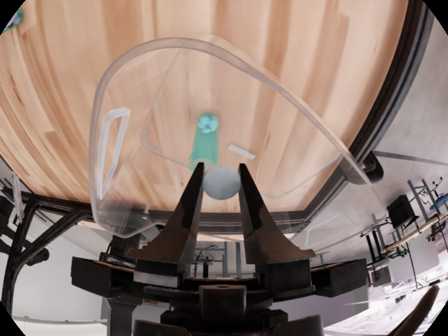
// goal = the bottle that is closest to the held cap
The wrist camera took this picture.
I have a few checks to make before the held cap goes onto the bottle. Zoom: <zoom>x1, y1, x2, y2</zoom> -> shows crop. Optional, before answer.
<zoom>160, 110, 280, 230</zoom>
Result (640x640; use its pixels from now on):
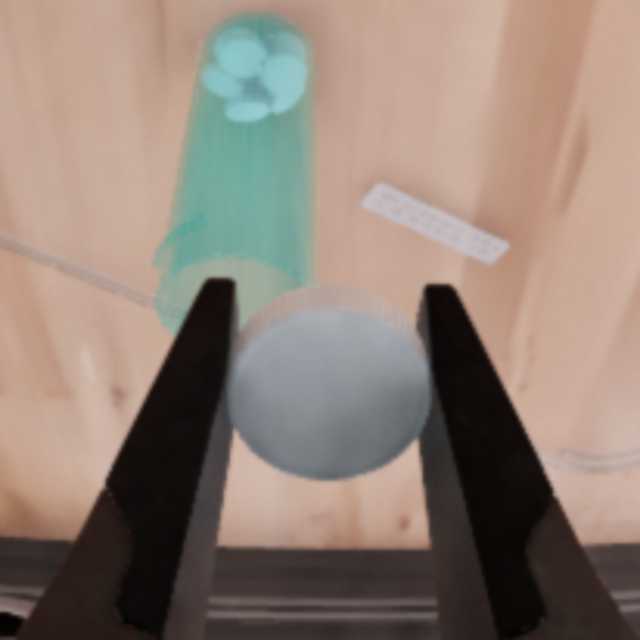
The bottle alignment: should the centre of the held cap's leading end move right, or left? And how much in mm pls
Left, 13 mm
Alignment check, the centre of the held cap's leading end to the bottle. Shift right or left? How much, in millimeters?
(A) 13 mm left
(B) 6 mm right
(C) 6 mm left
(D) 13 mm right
A
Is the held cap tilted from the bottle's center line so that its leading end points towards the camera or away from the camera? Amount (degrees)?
Away, 23 degrees
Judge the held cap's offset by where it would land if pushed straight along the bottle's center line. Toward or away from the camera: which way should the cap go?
Away from the camera
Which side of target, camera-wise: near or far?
Near.
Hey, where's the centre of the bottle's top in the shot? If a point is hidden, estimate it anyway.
(235, 309)
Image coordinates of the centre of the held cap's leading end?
(328, 373)
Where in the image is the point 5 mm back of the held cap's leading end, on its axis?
(328, 393)
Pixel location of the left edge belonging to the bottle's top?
(154, 306)
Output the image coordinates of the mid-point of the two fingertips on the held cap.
(328, 300)
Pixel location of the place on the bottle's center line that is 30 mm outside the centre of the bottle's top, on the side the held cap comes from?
(222, 499)
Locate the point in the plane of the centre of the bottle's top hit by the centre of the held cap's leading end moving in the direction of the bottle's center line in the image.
(328, 308)
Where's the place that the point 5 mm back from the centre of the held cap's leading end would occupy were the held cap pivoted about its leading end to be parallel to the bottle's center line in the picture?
(328, 404)
